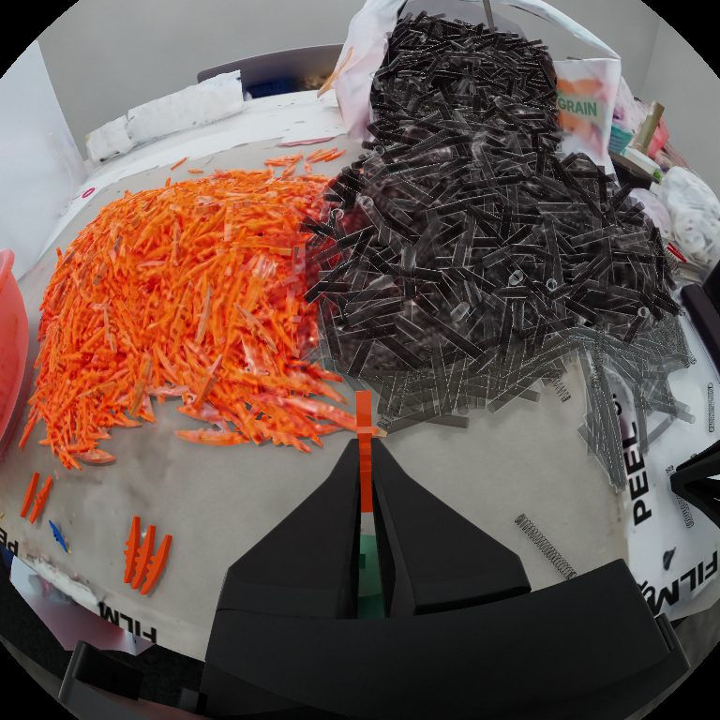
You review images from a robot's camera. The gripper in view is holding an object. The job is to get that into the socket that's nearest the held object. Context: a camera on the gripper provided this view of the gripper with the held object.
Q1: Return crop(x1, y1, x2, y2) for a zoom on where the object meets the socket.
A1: crop(290, 390, 480, 580)
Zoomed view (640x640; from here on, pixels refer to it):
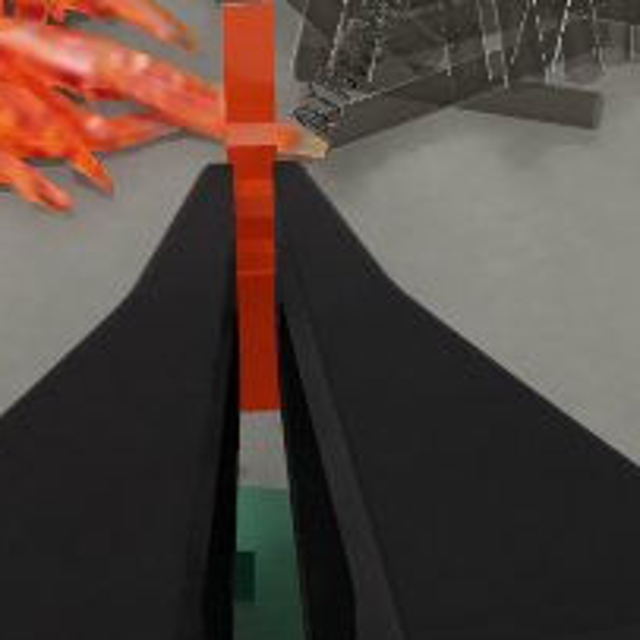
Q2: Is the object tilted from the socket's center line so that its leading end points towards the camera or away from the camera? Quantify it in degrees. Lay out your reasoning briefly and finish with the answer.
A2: If it were straight, the object would be seen about 66° from end-on
It's seen about 60° from end-on
Its tail end leans 66 - 60 = 6° towards the camera, so its leading end points away from the camera
Final answer: Away, 6 degrees
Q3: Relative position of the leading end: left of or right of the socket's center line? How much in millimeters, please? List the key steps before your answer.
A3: Leading end at (258, 408), socket at (219, 575)
Gap along the axis ≈ 20.9 mm
Pushed straight in, it lands at (263, 555)
Its miss has a component of 45.1 px right
Scale that way ≈ 8.35 px/mm
Offset = 45.1 / 8.35 = 5.4 mm
Final answer: Right, 5.4 mm
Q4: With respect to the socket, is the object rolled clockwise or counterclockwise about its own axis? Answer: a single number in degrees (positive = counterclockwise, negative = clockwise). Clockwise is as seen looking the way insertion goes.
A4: 1
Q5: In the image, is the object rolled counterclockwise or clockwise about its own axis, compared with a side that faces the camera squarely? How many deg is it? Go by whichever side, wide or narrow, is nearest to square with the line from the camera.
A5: Counterclockwise, 1 degree
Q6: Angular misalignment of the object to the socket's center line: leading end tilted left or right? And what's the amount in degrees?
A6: 0 degrees
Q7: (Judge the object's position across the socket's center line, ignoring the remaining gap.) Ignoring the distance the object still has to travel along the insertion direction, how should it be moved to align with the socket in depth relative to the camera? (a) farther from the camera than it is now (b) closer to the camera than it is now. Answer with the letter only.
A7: b
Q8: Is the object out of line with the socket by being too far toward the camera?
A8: No
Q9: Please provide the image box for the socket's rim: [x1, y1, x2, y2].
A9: [181, 550, 254, 602]
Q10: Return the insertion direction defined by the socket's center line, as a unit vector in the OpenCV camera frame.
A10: [0.03, 1.00, -0.06]
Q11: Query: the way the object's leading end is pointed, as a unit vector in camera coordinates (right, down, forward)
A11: [0.03, 1.00, 0.05]
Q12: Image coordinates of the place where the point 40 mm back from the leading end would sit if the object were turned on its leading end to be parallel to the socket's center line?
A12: (247, 72)
